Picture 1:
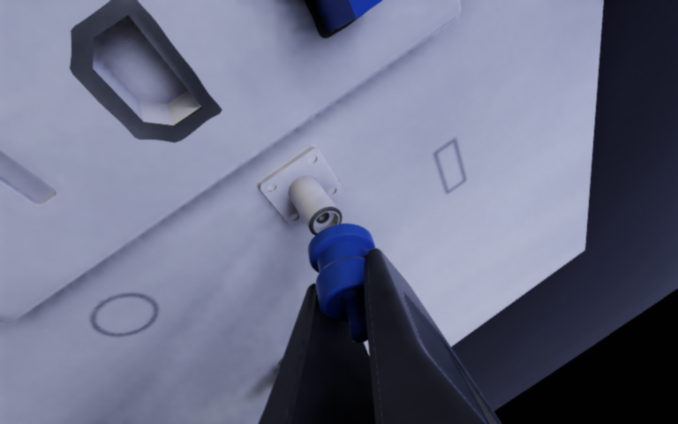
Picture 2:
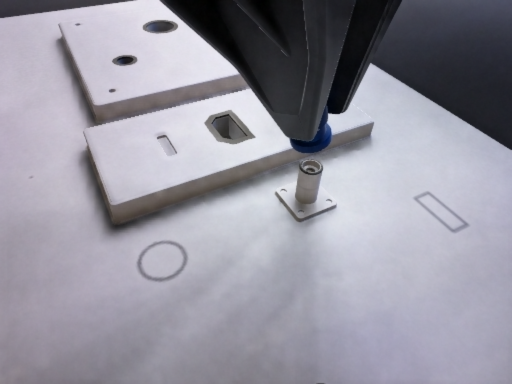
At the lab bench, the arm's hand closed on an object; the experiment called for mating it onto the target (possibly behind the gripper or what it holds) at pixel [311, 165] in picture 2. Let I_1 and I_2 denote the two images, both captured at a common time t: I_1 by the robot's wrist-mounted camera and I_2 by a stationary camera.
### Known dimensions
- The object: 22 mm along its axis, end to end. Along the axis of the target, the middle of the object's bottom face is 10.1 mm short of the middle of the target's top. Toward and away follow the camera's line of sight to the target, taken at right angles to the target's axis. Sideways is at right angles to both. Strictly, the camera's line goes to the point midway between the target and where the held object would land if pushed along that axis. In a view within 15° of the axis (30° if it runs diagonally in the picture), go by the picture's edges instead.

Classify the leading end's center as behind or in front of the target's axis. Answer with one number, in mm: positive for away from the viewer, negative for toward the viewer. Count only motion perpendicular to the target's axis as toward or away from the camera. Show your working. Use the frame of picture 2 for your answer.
Picture 2: leading end at (310, 139), target at (311, 165)
Picture 1: leading end at (340, 245), target at (326, 223)
Let g be the gap along the axis, d the offset away from picture 2's camera, and s the offset to the right in picture 2
s ≈ -1.6 mm
In picture 2 it looks 8.7 mm out along the axis: 0.77 g + 0.64 d + 0.01 s = 8.7
In picture 1 it looks 5.6 mm out along the axis: 0.7 g - 0.54 d + 0.46 s = 5.6
Solving: g = 10.1 mm, d = 1.4 mm
=> 1.4

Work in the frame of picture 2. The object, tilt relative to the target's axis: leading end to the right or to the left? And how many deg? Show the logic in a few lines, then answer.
Leading end at (310, 139)
10 mm back along its center line: (307, 116)
If it were straight, that would be at (315, 113)
The difference has a component of 7.2 px to the left
At about 3.19 px/mm, that's 7.2 / 3.19 = 2.3 mm
Its tail end leans asin(2.3 / 10) = 13° that way, so its leading end points to the right
=> 13° right

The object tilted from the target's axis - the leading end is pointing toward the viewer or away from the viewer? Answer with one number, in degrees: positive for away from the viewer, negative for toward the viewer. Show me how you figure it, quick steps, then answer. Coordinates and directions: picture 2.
Leading end at (310, 139)
10 mm back along its center line: (307, 116)
If it were straight, that would be at (315, 113)
The difference has a component of 2.8 px toward the viewer
At about 1.73 px/mm, that's 2.8 / 1.73 = 1.6 mm
Its tail end leans asin(1.6 / 10) = 9° that way, so its leading end points away from the viewer
=> 9
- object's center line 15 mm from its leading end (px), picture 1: (354, 305)
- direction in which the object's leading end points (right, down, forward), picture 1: [-0.17, -0.68, 0.71]
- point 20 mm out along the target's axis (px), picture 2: (319, 117)
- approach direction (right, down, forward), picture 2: [-0.03, 0.71, 0.70]
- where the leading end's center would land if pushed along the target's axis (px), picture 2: (307, 162)
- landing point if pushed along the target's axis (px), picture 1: (321, 218)
